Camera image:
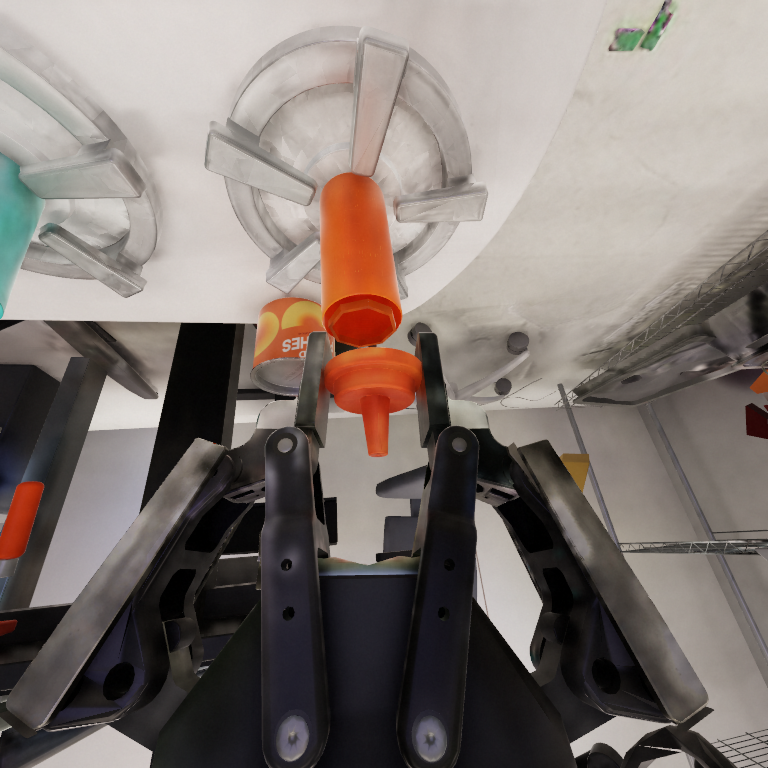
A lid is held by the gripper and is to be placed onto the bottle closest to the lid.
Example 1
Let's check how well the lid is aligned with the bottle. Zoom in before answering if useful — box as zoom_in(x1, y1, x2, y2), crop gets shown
zoom_in(240, 170, 570, 500)
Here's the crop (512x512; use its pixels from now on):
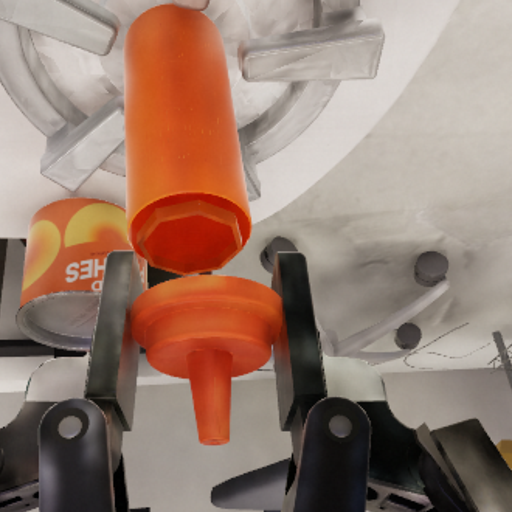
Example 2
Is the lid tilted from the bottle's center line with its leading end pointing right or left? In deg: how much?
3 degrees right
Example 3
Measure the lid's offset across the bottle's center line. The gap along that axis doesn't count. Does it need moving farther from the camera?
Yes.
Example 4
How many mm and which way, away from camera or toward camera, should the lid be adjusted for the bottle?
12.6 mm away from the camera.
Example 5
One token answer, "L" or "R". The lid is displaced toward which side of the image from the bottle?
R
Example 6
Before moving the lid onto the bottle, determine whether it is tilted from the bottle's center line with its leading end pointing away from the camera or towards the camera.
towards
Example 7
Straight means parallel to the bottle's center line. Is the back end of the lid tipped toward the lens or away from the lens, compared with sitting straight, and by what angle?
Away from the lens, 3°
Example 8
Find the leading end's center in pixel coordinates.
(208, 312)
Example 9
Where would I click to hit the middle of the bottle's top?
(191, 246)
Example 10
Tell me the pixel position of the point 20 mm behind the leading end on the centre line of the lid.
(209, 395)
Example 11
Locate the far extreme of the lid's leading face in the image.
(209, 340)
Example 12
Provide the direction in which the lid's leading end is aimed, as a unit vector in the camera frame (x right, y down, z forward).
[-0.02, -0.92, 0.40]
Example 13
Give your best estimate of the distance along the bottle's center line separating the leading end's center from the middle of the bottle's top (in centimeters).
2.83
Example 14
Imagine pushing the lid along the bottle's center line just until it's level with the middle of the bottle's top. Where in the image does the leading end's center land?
(200, 216)
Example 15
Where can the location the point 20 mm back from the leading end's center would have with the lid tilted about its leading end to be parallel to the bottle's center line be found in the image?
(214, 393)
